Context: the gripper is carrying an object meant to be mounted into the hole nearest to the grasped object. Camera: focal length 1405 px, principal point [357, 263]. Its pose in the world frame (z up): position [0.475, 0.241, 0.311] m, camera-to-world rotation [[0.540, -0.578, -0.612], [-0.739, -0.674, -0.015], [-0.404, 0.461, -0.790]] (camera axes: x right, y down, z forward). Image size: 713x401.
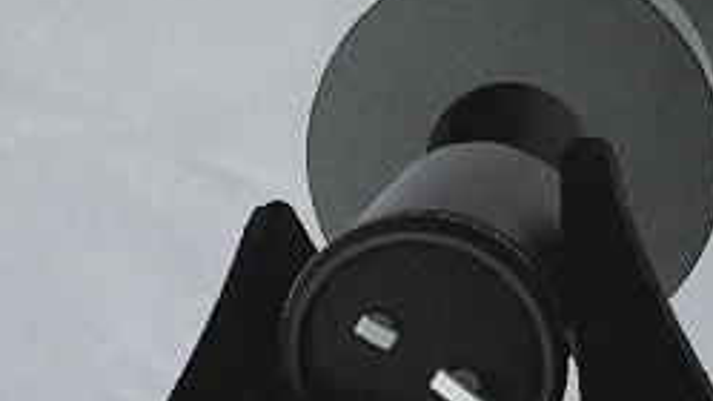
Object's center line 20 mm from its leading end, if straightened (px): [459, 291]
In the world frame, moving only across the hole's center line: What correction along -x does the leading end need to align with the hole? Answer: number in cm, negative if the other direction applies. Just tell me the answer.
0.43
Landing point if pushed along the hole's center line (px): [533, 153]
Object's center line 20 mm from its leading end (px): [457, 292]
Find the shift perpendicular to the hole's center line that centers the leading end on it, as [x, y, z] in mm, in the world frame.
[-4.3, 1.7, 1.4]
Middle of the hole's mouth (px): [508, 166]
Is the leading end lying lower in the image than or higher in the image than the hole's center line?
Higher
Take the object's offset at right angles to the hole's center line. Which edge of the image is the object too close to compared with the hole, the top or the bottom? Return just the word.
top
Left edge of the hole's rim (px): [425, 162]
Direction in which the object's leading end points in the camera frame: [0.23, -0.26, 0.94]
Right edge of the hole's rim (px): [593, 169]
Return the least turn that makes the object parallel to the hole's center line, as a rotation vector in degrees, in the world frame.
[0, 0, 0]
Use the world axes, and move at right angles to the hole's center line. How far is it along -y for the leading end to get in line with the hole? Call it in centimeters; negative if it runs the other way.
-0.17
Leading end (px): [482, 247]
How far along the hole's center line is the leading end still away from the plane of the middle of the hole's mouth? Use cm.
Hard to tell from nearly end-on: probably 4.40 to 6.90 cm. A look from the side would help.
